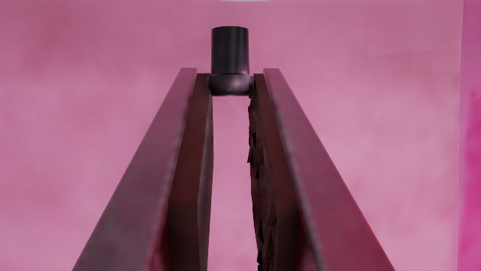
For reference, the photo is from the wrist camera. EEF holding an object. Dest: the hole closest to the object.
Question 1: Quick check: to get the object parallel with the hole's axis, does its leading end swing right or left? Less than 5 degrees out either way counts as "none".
none

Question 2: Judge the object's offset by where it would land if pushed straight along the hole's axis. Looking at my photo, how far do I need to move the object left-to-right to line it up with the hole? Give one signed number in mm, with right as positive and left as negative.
+2.8 mm

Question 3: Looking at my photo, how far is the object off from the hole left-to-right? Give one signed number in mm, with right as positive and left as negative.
-2.8 mm

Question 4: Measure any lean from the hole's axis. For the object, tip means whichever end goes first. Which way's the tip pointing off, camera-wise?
Away from the camera.

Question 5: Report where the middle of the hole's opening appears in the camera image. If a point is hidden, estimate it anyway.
[244, 0]

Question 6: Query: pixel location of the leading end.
[229, 30]

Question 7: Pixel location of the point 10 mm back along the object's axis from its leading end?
[230, 85]

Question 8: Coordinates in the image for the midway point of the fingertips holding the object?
[230, 118]

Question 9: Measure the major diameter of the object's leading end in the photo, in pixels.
38 px

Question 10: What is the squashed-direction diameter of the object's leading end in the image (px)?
9 px

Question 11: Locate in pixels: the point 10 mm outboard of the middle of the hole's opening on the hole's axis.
[244, 55]

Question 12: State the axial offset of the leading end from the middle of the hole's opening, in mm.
5.1 mm

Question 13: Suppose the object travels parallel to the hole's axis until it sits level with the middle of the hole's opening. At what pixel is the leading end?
[229, 1]
